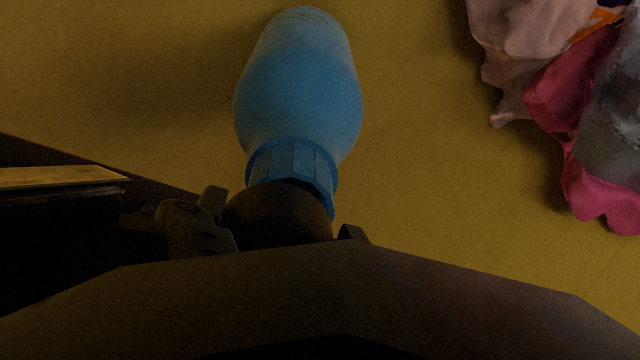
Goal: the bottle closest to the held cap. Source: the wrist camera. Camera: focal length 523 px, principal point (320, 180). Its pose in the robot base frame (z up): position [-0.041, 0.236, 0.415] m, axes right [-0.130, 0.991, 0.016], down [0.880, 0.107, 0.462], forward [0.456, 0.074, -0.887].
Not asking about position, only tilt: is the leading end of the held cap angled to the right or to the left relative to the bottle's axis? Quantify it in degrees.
0°
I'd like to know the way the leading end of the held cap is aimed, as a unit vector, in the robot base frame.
[0.11, 0.00, -0.99]
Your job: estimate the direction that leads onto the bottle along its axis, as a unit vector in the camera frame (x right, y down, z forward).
[-0.02, -0.46, 0.89]
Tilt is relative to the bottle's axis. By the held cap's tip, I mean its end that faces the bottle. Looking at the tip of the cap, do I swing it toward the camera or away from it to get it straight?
Toward
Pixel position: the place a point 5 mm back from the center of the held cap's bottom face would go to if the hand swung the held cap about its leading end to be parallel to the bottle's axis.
(273, 244)
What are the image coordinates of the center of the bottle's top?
(288, 212)
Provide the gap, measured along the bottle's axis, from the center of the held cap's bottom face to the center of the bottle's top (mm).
15
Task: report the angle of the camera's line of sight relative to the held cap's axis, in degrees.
27
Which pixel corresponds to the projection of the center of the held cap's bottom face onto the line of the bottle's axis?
(287, 237)
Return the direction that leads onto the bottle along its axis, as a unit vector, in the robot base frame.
[0.00, 0.00, -1.00]
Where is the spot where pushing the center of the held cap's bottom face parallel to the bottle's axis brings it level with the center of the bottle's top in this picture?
(277, 211)
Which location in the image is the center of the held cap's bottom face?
(274, 235)
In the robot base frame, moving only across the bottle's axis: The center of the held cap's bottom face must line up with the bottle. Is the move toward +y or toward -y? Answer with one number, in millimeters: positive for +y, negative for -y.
4
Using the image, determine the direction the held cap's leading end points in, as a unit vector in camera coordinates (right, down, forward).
[-0.03, -0.36, 0.93]
